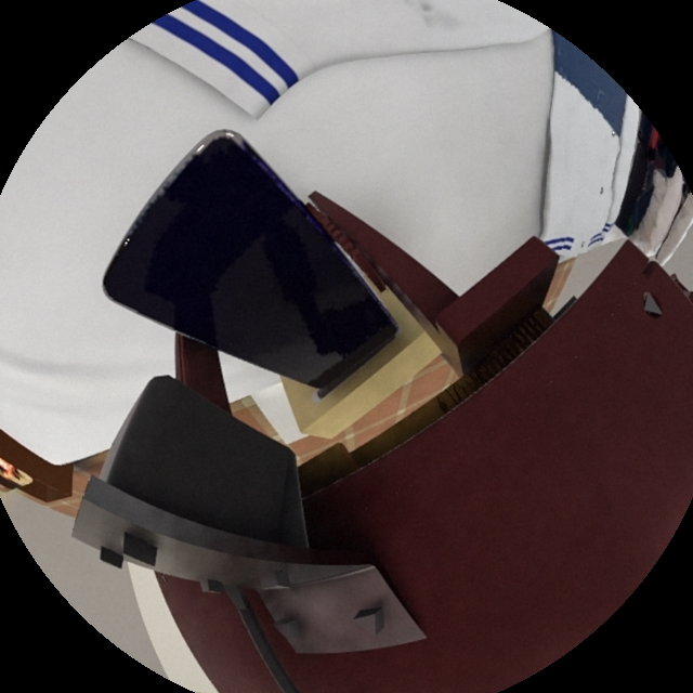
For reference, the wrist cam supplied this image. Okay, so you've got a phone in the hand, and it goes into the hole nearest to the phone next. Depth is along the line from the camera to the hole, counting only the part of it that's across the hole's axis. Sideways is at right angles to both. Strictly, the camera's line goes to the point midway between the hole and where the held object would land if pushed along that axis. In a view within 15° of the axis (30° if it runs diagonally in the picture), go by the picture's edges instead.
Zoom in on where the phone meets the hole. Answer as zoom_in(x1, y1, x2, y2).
zoom_in(130, 90, 540, 500)
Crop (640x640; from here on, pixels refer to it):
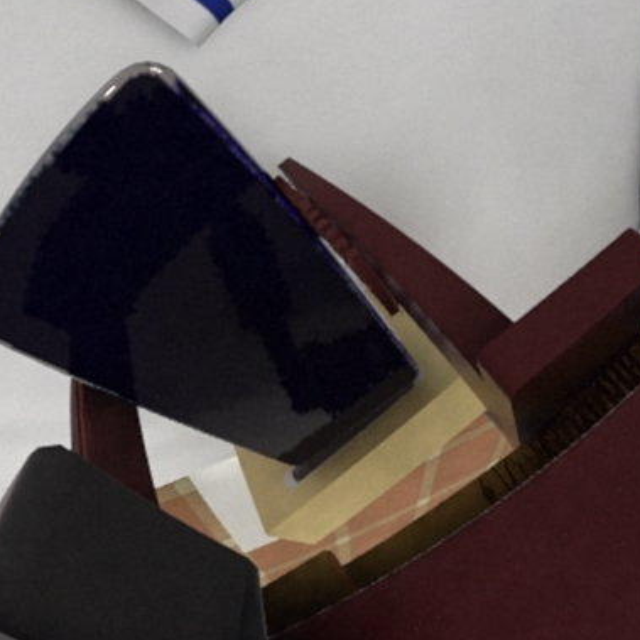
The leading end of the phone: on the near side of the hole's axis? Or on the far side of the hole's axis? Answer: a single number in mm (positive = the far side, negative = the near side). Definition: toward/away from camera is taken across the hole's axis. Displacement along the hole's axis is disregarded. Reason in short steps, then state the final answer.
Leading end at (356, 419), hole at (350, 430)
Gap along the axis ≈ 2.9 mm
Pushed straight in, it lands at (359, 421)
Its miss has a component of 3.1 px to the near side
Scale that way ≈ 1.72 px/mm
Offset = 3.1 / 1.72 = 1.8 mm
So: -1.8
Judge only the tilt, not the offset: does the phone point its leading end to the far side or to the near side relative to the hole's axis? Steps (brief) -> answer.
Leading end at (356, 419)
50 mm back along its center line: (298, 379)
If it were straight, that would be at (289, 373)
The difference has a component of 10.3 px to the near side
At about 1.85 px/mm, that's 10.3 / 1.85 = 5.6 mm
Its tail end leans asin(5.6 / 50) = 6° that way, so its leading end points to the far side
So: Far side
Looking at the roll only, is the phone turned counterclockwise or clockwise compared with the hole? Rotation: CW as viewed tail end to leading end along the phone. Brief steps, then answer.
Across its leading end, its midline runs from (302, 460) to (414, 375)
Matched to the hole, that would run from (303, 462) to (412, 373)
So it's rolled about 2° clockwise
So: Clockwise
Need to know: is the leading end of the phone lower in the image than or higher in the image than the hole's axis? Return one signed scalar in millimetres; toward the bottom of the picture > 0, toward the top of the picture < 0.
-5.8
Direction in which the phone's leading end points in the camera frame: [0.46, 0.33, 0.83]
